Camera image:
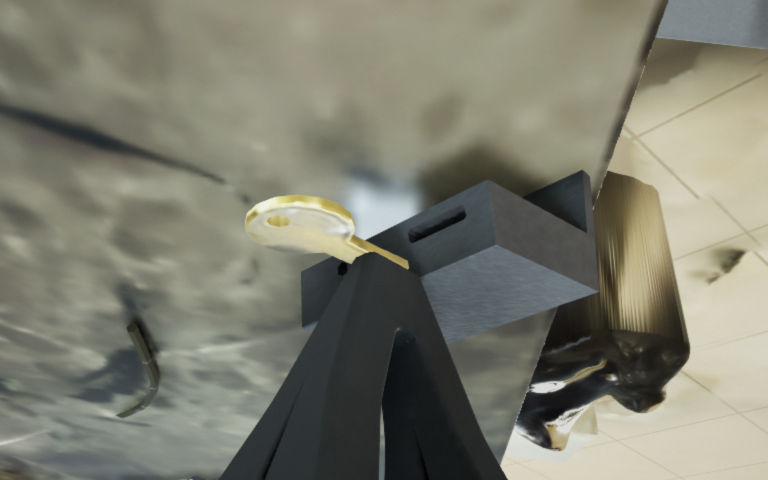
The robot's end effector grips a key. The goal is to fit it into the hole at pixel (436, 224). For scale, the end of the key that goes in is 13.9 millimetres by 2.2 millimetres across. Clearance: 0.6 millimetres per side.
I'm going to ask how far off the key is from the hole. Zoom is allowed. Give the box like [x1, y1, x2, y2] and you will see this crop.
[190, 120, 490, 420]
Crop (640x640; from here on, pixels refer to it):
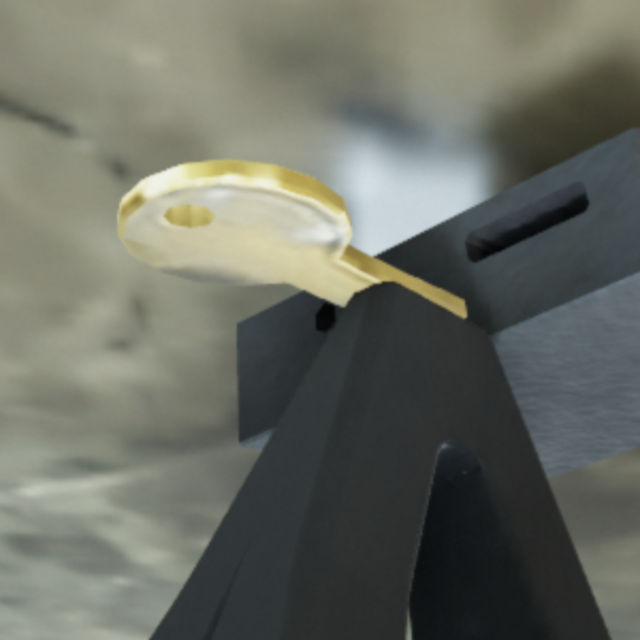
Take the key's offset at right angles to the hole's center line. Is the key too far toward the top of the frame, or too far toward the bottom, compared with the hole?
Too far toward the bottom
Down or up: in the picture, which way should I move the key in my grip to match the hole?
up
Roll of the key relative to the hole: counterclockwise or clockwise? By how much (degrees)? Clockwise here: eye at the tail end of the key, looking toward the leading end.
Clockwise, 1 degree
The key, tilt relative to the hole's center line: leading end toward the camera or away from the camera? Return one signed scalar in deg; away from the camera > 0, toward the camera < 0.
-1
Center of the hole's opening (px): [524, 222]
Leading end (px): [443, 320]
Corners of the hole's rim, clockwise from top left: [464, 235], [585, 176], [589, 209], [467, 266]
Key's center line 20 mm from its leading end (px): [282, 248]
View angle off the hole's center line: 45 degrees
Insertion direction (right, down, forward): [0.69, 0.28, 0.67]
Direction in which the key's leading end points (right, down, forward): [0.69, 0.33, 0.65]
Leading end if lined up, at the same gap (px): [489, 206]
